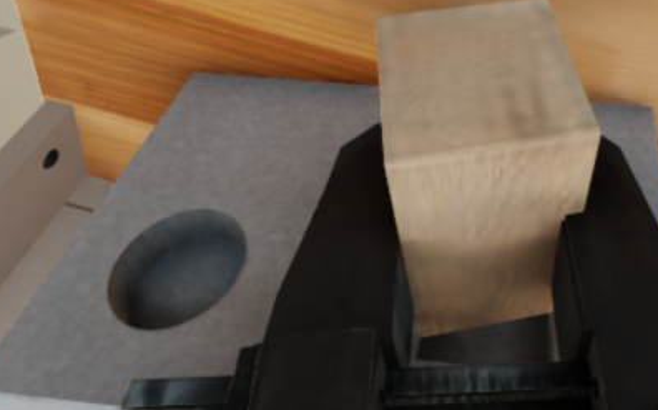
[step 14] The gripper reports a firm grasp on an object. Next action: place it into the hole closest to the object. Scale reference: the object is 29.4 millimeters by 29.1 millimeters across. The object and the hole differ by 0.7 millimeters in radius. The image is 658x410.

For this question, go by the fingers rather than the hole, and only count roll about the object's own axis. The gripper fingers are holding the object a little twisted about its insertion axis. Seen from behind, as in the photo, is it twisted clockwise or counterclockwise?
Counterclockwise
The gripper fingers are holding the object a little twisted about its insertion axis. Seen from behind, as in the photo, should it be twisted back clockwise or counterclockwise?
Clockwise
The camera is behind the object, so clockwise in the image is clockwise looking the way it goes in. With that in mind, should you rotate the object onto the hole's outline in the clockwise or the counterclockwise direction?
Rotate it in the clockwise direction.
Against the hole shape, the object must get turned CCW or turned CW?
CW
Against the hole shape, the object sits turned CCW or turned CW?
CCW
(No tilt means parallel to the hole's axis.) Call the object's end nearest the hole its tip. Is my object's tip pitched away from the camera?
Yes.
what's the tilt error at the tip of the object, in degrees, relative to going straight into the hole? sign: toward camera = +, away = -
-5°
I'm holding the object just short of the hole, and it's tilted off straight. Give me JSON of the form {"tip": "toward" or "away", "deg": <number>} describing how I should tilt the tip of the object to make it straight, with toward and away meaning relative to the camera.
{"tip": "toward", "deg": 5}
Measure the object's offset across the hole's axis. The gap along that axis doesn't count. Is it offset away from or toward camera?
Away
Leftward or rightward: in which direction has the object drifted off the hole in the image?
Leftward
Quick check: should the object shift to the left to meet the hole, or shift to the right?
It should shift to the right.
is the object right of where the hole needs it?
no
